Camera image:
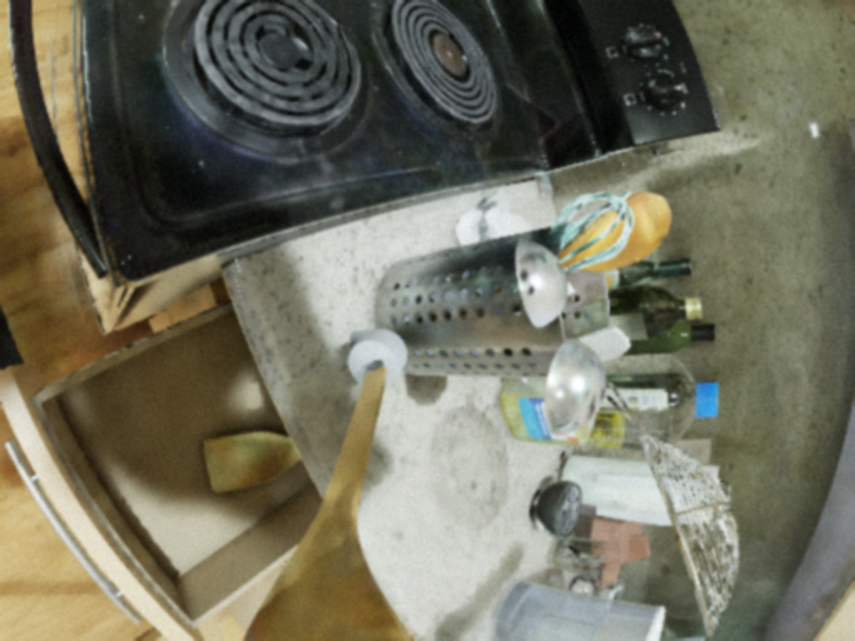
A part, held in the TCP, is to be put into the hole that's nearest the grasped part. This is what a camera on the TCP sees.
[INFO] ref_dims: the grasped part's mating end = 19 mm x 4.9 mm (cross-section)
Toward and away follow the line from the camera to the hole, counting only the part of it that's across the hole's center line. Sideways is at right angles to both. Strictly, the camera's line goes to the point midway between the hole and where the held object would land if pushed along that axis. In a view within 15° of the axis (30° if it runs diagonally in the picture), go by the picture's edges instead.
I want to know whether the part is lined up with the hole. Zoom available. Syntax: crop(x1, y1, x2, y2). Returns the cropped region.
crop(280, 300, 450, 470)
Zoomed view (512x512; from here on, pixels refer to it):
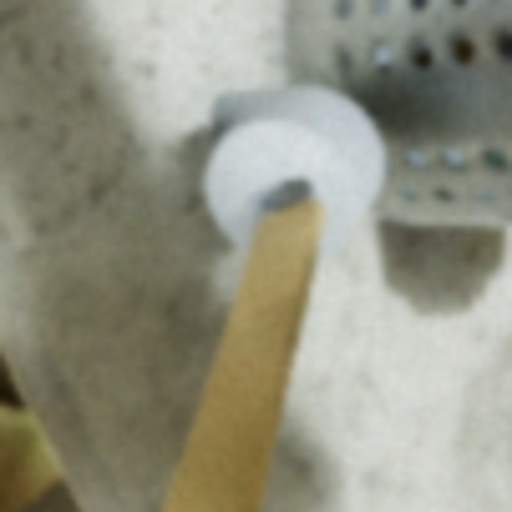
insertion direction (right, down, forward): [0.21, -0.27, 0.94]
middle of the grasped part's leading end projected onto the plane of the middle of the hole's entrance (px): (299, 204)
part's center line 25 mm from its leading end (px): (284, 244)
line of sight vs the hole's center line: 30°
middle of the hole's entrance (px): (278, 195)
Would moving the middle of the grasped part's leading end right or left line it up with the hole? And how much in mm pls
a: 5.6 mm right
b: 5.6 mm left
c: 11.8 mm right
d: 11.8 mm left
b
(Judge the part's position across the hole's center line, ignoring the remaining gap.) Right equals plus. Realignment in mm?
-5.6 mm
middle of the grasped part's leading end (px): (293, 211)
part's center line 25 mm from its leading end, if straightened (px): (257, 253)
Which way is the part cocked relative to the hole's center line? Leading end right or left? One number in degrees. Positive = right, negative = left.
-7
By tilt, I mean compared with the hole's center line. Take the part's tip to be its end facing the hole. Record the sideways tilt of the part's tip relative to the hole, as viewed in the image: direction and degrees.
Left, 7°
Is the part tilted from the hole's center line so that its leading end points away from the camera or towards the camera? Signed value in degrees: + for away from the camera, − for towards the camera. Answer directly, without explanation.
14
